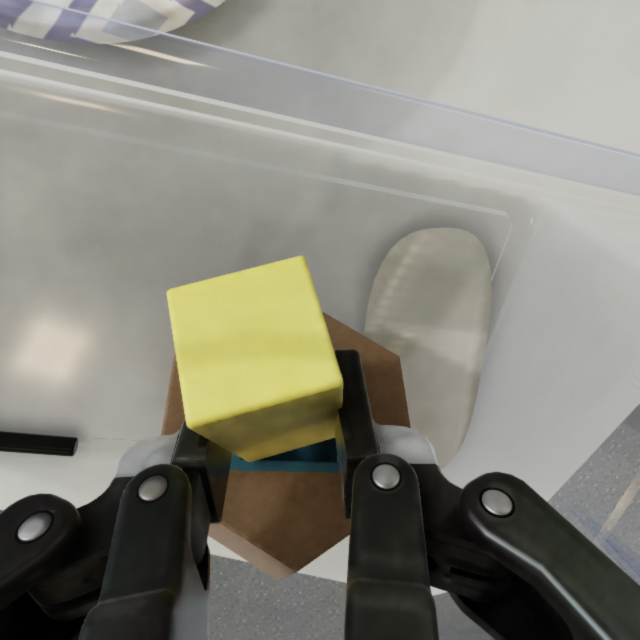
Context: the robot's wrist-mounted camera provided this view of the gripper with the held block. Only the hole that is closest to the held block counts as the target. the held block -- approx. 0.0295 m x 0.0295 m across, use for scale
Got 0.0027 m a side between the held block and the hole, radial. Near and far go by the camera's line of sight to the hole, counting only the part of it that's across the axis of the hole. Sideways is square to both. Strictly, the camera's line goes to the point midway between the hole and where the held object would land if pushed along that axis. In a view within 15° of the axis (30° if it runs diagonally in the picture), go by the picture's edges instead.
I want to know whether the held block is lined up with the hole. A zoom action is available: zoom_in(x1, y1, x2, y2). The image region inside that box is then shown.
zoom_in(110, 200, 470, 560)
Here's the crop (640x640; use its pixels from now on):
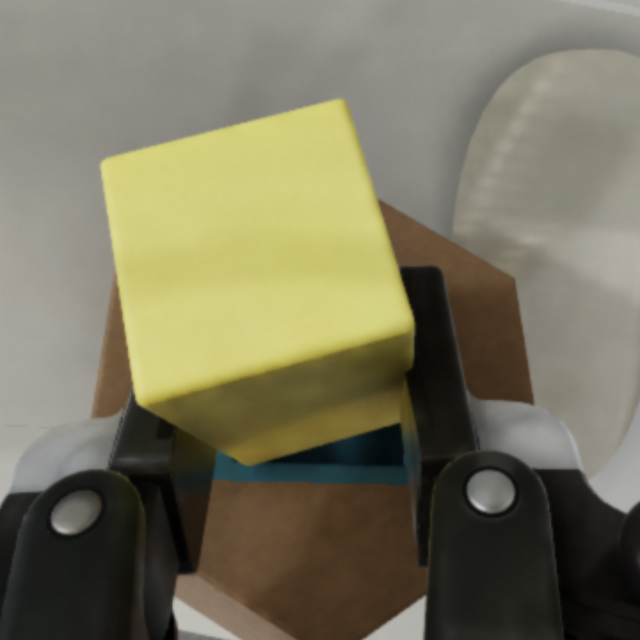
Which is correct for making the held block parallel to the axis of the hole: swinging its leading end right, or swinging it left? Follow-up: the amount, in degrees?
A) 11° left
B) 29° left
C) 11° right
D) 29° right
A
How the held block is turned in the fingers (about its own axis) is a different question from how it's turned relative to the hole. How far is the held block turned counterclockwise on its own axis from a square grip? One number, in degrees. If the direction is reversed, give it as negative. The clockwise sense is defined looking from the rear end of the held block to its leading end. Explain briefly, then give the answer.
Across its leading end, its midline runs from [228, 384] to [388, 339]
Square in the fingers, that would run from [227, 366] to [391, 357]
So it's rolled about 13° counterclockwise
Answer: 13
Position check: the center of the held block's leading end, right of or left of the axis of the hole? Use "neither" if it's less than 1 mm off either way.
left
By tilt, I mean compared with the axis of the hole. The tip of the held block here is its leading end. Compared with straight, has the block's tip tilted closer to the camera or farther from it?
Farther from the camera.
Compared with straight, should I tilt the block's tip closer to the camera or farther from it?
Closer to the camera.
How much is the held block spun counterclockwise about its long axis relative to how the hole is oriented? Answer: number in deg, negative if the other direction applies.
14
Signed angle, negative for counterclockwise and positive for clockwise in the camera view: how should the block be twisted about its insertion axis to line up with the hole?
14°
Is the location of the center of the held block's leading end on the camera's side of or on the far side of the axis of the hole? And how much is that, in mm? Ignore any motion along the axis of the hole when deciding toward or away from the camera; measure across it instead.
3.5 mm to the camera's side
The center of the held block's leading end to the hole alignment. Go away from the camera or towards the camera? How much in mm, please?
3.5 mm away
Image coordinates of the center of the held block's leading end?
[309, 361]
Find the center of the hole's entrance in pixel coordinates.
[329, 371]
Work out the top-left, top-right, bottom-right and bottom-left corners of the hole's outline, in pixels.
[241, 281], [412, 295], [424, 467], [230, 461]
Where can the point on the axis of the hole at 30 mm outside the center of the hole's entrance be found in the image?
[366, 299]
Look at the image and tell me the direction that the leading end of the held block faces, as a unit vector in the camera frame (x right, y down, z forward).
[0.04, 0.40, 0.92]
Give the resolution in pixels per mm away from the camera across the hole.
4.9
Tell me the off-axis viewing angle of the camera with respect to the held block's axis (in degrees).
14
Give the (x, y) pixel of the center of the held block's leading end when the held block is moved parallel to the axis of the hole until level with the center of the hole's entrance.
[302, 377]
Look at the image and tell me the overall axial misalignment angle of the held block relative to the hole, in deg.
19
